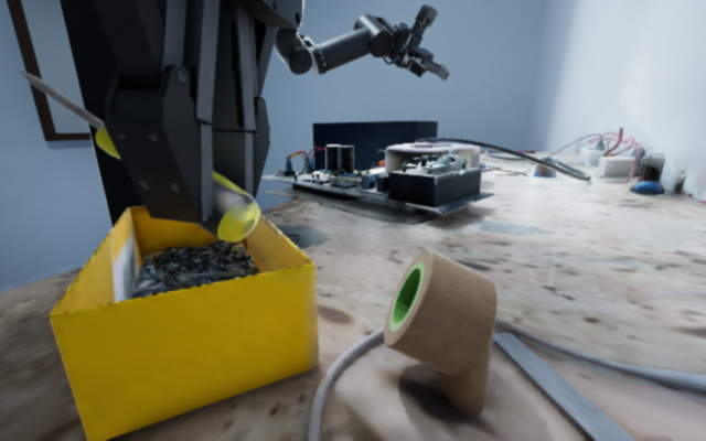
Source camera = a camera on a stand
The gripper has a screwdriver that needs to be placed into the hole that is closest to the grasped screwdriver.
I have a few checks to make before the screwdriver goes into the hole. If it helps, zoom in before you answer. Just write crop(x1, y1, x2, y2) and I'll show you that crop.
crop(160, 50, 520, 410)
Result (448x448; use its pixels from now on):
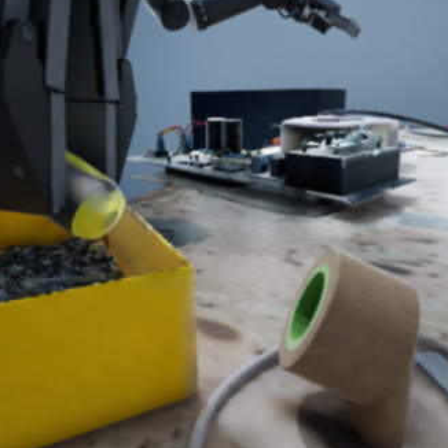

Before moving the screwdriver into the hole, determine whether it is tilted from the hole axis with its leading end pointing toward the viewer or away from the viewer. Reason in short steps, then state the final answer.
If it were straight, the screwdriver would be seen about 105° from end-on
It's seen about 114° from end-on
Its tail end leans 114 - 105 = 9° away from the viewer, so its leading end points toward the viewer
=> Toward

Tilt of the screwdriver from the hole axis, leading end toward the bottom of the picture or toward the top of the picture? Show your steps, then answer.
Leading end at (110, 219)
10 mm back along its center line: (88, 204)
If it were straight, that would be at (84, 207)
The difference has a component of 4.2 px toward the top of the picture
At about 2.83 px/mm, that's 4.2 / 2.83 = 1.5 mm
Its tail end leans asin(1.5 / 10) = 9° that way, so its leading end points toward the bottom of the picture
=> Down
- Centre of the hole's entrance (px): (306, 305)
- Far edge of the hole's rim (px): (298, 302)
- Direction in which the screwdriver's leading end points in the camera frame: [0.83, 0.53, -0.16]
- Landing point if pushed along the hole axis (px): (302, 309)
